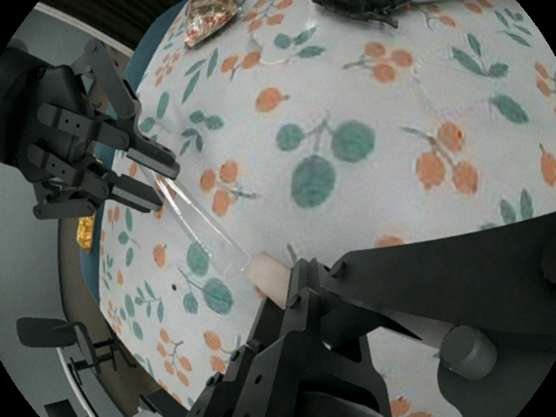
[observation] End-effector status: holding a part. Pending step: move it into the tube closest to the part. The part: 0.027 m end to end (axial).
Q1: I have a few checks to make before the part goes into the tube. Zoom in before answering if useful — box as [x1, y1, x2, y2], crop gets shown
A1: [200, 200, 300, 300]
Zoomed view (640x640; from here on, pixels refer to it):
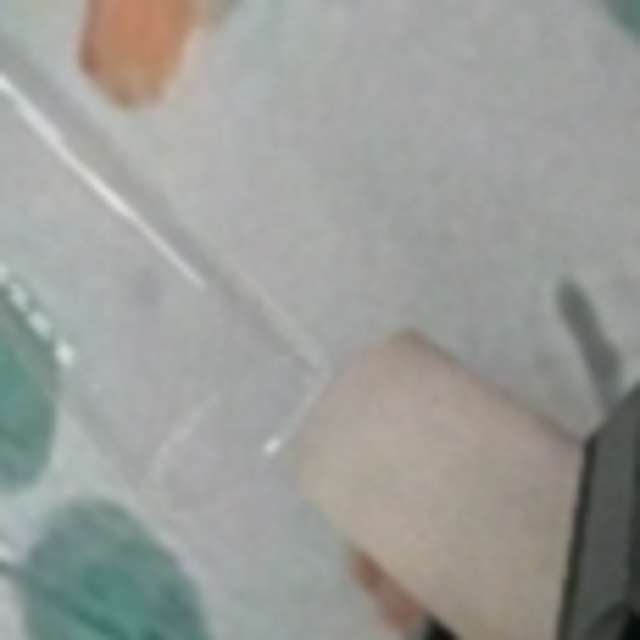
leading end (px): [351, 403]
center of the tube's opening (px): [240, 436]
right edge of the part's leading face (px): [414, 329]
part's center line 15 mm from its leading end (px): [494, 517]
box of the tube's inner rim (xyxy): [159, 360, 318, 509]
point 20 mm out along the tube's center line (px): [410, 608]
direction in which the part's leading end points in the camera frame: [-0.77, -0.53, 0.36]
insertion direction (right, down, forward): [-0.71, -0.59, 0.38]
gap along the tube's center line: 4.6 mm
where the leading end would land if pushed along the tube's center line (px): [313, 366]
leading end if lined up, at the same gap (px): [277, 474]
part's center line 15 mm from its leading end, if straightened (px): [482, 530]
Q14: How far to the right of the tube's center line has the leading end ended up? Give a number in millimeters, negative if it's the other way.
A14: 8.4
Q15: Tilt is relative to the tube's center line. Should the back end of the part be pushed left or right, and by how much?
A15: Left, 5°
